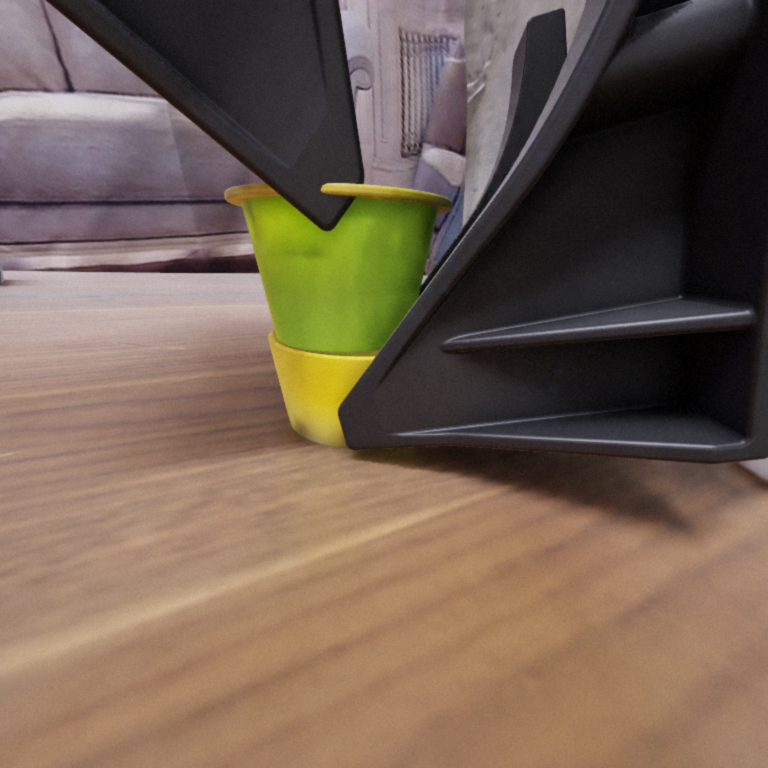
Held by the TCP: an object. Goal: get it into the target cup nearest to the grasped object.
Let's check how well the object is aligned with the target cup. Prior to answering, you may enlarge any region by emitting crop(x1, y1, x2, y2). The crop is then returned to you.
crop(120, 120, 480, 480)
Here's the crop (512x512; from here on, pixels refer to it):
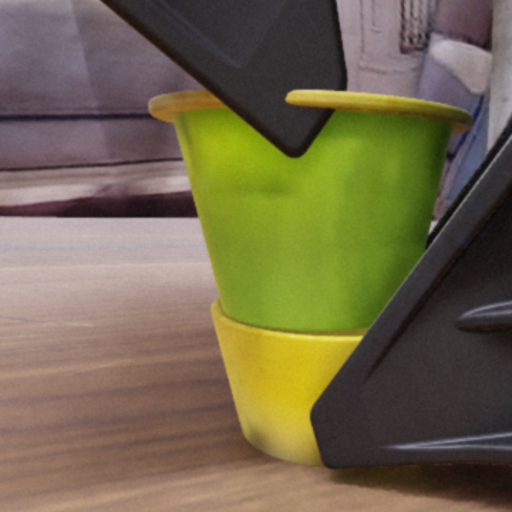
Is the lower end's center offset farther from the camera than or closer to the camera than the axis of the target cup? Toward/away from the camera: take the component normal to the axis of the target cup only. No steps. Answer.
closer
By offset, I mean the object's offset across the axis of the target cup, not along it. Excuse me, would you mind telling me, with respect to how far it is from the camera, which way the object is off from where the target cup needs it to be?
Too near the camera
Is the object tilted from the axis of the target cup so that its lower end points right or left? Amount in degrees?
right, 1.1°
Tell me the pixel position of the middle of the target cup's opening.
(335, 304)
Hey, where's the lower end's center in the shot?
(319, 304)
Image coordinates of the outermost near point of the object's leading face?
(317, 332)
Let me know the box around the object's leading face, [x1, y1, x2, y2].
[221, 285, 412, 332]
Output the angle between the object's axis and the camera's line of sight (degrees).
76.2°
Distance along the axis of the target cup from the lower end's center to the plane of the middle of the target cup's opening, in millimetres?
0.7 mm
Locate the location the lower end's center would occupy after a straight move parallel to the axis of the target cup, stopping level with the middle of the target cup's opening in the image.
(319, 308)
